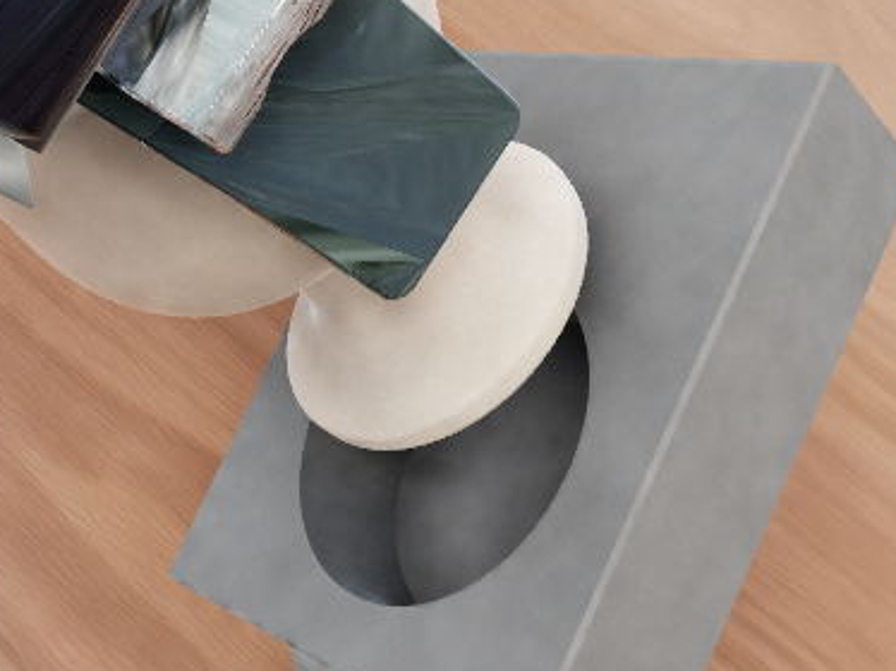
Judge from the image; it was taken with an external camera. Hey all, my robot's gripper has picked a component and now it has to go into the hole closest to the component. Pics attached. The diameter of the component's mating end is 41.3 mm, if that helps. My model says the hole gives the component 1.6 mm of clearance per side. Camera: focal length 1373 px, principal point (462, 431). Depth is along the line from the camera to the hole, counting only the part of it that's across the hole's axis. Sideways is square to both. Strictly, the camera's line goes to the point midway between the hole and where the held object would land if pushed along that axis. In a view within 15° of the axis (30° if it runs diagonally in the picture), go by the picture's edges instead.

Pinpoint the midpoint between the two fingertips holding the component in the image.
(328, 140)
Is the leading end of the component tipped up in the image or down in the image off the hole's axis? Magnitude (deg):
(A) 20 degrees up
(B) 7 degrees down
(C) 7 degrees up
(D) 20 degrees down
B
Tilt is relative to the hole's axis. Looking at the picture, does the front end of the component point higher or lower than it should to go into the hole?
lower
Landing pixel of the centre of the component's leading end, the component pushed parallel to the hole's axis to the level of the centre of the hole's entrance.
(469, 320)
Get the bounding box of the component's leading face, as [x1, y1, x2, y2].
[308, 161, 591, 454]
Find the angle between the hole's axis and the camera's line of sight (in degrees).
47
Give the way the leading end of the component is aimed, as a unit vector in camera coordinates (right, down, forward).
[0.56, 0.47, 0.68]
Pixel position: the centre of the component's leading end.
(442, 301)
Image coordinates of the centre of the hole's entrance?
(433, 426)
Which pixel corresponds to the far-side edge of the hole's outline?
(338, 359)
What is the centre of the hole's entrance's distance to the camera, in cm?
16.5 cm
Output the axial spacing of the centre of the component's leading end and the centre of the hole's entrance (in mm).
5
